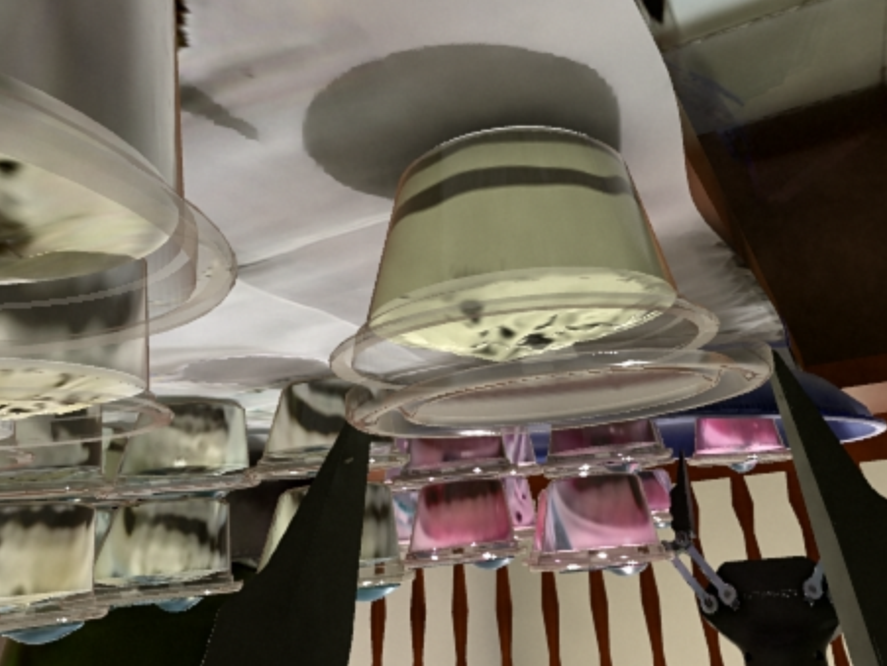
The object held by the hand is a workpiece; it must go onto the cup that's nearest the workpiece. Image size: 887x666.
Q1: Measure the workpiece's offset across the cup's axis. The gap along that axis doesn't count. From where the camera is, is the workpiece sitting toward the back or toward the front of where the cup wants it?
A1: front
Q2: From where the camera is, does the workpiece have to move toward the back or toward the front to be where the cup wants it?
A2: back
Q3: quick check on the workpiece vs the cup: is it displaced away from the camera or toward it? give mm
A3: toward the camera, 5.8 mm
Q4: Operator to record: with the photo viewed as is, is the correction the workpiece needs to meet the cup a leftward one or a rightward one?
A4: Leftward
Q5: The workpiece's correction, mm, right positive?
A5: -5.9 mm
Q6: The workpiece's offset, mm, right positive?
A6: 5.9 mm
